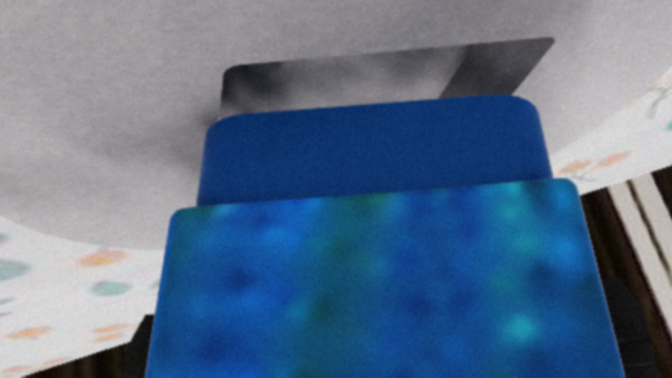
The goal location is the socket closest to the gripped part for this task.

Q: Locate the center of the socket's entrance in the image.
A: [367, 130]
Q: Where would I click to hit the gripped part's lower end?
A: [380, 189]
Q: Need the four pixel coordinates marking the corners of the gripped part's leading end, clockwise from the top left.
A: [192, 116], [545, 88], [511, 240], [266, 259]
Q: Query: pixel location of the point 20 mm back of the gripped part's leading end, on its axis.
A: [385, 284]
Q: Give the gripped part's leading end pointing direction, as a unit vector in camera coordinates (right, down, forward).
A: [-0.06, -0.81, 0.58]
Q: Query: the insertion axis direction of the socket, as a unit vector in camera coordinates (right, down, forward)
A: [-0.26, -0.88, 0.40]
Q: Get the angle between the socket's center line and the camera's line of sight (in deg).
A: 67
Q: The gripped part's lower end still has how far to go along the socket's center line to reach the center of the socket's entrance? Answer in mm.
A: 12.6 mm
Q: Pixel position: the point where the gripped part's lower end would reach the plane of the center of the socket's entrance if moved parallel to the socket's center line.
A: [365, 133]
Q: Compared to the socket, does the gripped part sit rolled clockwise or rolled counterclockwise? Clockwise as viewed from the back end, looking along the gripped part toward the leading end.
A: counterclockwise
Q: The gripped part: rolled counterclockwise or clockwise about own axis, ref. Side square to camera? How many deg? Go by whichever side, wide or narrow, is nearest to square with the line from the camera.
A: 3 degrees counterclockwise
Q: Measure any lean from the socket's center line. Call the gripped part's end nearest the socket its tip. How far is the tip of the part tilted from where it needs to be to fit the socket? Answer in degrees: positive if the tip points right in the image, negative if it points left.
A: +11°
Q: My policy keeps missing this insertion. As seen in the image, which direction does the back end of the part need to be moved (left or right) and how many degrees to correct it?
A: Right, 11 degrees
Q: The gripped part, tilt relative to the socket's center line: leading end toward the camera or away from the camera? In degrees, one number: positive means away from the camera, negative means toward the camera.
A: 12
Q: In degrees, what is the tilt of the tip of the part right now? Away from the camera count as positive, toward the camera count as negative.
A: +12°
